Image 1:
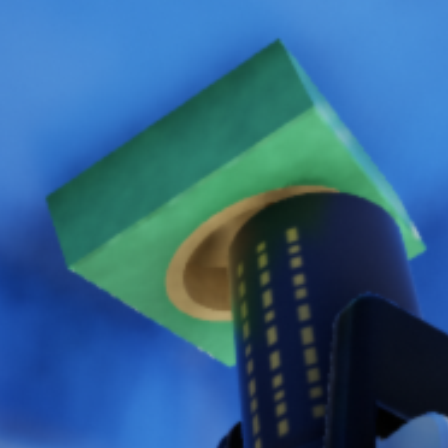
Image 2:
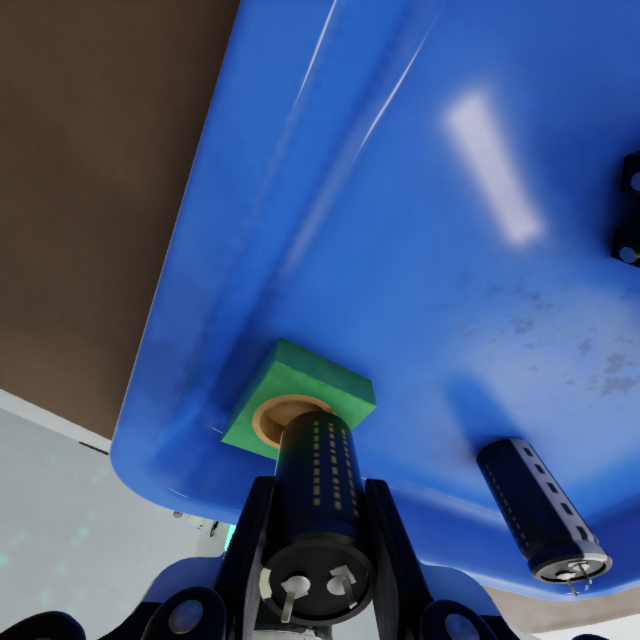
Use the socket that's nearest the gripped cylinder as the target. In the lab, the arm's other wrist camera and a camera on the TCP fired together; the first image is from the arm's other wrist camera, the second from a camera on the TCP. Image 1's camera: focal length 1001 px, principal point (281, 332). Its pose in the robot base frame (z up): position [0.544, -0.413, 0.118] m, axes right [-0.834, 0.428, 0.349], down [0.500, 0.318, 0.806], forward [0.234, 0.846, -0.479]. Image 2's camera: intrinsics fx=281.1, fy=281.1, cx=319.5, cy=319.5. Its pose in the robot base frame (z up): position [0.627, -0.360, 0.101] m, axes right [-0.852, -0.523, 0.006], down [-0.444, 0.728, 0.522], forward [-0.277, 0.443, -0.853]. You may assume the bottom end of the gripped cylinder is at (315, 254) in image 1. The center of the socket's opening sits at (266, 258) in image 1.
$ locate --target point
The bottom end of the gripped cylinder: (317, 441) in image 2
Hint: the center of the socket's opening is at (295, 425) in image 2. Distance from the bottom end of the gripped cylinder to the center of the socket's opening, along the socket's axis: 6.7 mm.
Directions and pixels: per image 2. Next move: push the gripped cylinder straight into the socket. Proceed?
No. Tilt the gripped cylinder's back end 17° farther from the camera, pivoting on its leading end. Move the gripped cylinder 9.4 mm left and 1.5 mm closer to the camera. Then guide it straight in.
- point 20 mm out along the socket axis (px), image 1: (306, 348)
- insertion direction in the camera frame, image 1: [-0.35, -0.81, 0.48]
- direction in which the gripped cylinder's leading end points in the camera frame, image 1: [-0.10, -0.76, 0.64]
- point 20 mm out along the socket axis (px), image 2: (292, 470)
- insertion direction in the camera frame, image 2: [-0.01, -0.52, 0.85]
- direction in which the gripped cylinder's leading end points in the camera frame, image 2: [-0.02, -0.24, 0.97]
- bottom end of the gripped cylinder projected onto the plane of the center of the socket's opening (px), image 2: (317, 428)
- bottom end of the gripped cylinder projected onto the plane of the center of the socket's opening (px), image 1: (301, 224)
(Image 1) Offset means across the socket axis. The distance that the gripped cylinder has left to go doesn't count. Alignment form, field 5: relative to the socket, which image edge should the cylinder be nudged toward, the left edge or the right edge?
Left edge
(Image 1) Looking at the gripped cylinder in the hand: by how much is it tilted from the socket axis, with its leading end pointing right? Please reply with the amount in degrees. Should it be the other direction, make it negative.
12
